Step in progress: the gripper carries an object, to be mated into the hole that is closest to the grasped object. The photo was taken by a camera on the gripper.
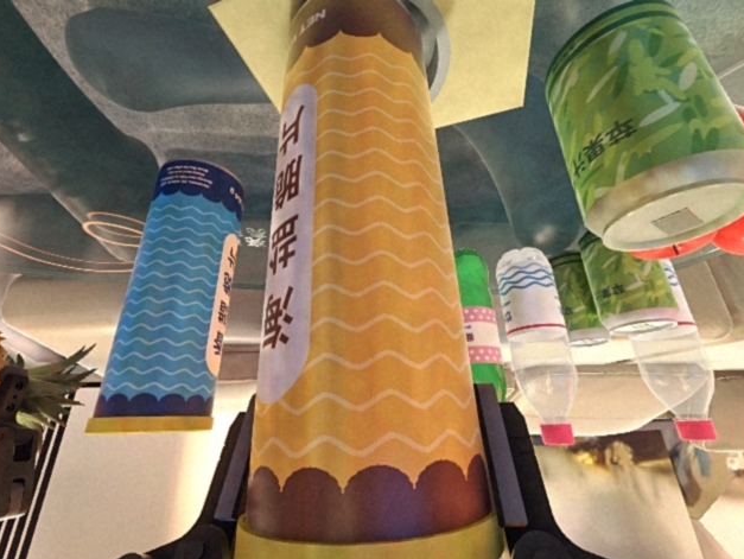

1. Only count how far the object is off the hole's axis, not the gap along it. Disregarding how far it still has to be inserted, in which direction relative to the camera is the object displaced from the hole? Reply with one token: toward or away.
toward
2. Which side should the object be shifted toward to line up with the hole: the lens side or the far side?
the far side
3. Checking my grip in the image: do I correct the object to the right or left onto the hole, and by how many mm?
Right, 7.7 mm
